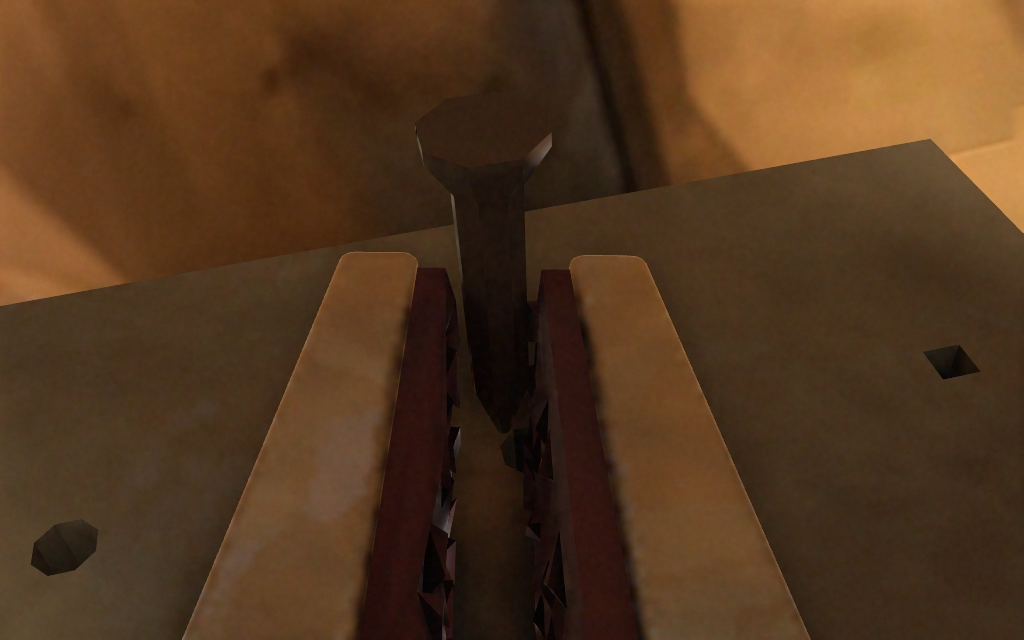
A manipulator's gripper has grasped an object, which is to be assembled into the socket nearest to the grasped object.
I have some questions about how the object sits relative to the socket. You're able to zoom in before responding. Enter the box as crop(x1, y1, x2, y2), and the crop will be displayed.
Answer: crop(250, 0, 800, 550)
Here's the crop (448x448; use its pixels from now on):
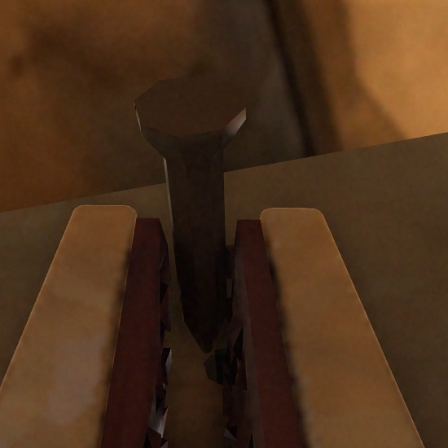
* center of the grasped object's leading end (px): [206, 349]
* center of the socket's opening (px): [229, 366]
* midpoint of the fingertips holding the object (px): [197, 299]
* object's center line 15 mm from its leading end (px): [198, 233]
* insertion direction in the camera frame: [0.06, 0.73, 0.68]
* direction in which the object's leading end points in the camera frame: [0.04, 0.73, 0.68]
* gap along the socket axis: 3.6 mm
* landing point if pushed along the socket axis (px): [209, 373]
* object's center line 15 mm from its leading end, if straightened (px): [195, 232]
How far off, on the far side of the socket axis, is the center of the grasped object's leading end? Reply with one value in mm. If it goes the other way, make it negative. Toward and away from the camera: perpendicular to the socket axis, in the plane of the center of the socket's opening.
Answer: -0.7
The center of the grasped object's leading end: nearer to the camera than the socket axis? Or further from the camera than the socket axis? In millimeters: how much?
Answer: nearer, 0.7 mm
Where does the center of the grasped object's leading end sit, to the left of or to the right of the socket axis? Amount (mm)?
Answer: left, 2.1 mm
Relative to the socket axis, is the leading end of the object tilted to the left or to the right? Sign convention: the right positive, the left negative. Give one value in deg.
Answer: -1
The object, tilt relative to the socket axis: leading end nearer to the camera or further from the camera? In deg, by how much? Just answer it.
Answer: 0 degrees
